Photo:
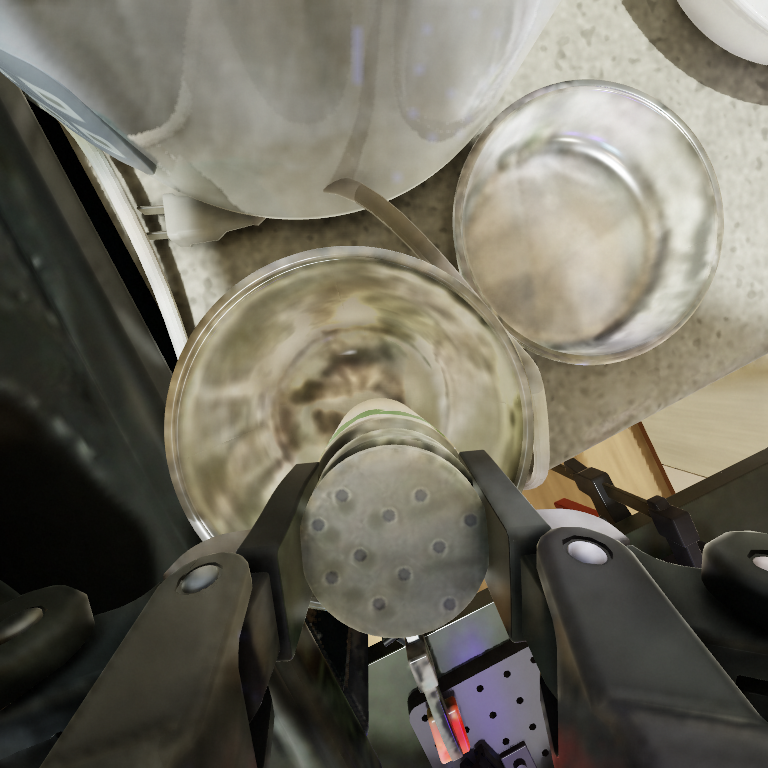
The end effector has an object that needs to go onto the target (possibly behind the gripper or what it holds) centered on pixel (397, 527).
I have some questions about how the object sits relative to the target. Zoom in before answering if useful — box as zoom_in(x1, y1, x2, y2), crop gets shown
zoom_in(240, 330, 580, 670)
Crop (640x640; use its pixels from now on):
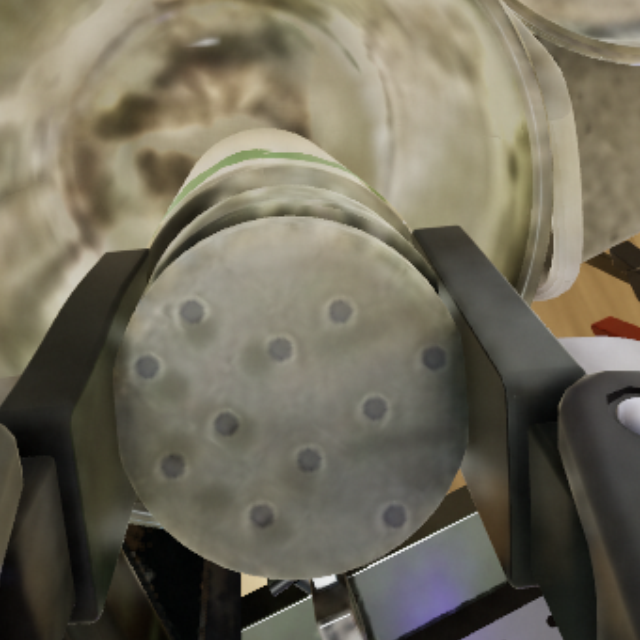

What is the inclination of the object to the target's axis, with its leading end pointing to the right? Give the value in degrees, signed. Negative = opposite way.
3

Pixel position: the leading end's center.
[290, 382]

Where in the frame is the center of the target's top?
[295, 371]

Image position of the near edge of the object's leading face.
[259, 215]

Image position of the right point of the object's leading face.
[458, 352]

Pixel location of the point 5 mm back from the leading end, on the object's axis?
[291, 406]

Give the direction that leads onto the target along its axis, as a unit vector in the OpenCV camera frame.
[-0.05, -0.02, 1.00]

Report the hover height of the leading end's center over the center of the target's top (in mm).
3 mm

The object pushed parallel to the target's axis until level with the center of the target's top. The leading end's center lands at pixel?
[288, 371]
